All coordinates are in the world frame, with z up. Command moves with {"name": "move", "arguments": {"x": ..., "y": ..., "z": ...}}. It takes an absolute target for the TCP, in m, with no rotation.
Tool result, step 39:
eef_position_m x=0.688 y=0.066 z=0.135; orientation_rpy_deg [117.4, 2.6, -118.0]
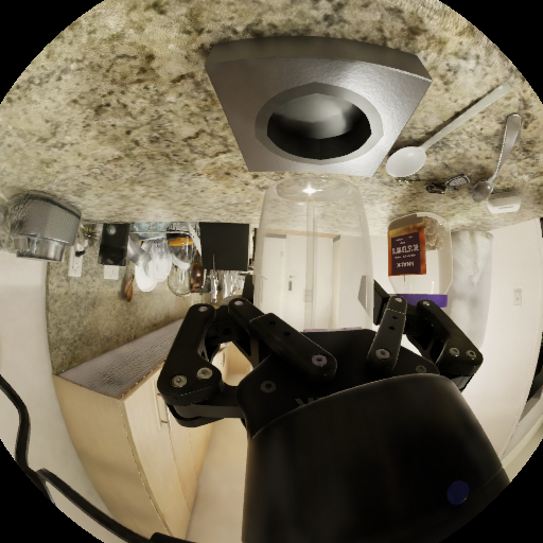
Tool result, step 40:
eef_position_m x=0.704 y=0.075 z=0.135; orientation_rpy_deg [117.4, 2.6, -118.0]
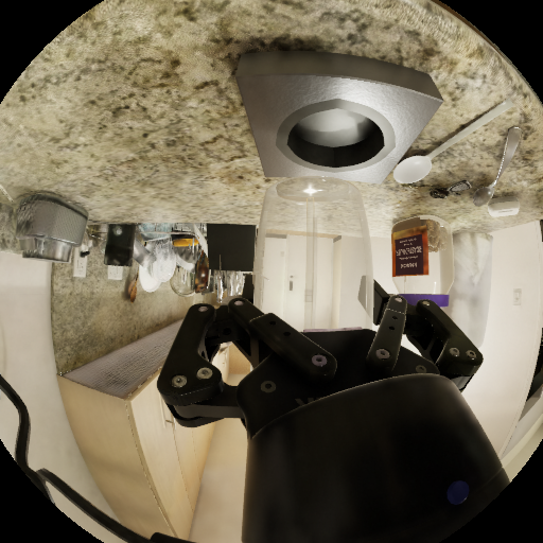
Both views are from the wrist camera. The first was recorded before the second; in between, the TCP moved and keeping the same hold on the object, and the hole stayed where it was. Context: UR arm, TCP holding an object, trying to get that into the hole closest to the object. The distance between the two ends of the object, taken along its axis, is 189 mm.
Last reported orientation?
[117.4, 2.6, -118.0]
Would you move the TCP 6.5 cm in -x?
{"name": "move", "arguments": {"x": 0.639, "y": 0.075, "z": 0.135}}
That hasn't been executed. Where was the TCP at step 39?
x=0.688 y=0.066 z=0.135
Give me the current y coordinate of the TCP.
0.075
